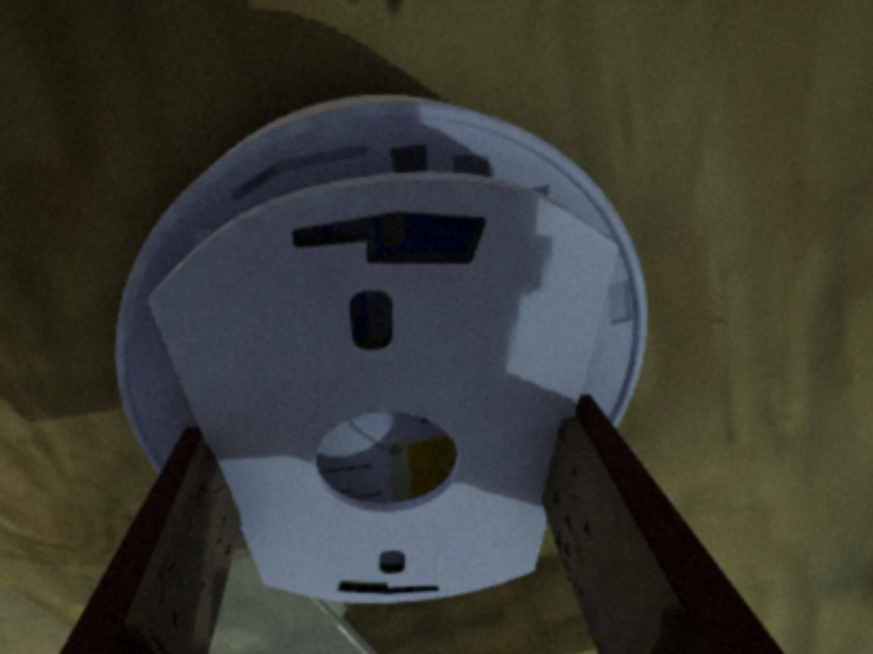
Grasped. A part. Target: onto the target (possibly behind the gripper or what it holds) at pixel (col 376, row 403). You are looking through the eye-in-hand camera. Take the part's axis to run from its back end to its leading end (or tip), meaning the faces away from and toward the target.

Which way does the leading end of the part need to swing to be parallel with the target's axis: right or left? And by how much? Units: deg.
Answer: left, 4°

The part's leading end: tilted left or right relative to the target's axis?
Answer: right

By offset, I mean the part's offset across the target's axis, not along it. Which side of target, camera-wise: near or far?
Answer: Far.

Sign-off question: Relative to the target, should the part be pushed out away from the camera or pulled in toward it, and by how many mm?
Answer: In toward the camera, 4.1 mm

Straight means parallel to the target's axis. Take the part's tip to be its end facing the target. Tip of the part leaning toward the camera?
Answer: Yes

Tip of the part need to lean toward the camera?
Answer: No
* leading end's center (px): [383, 459]
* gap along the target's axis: 0.0121 m
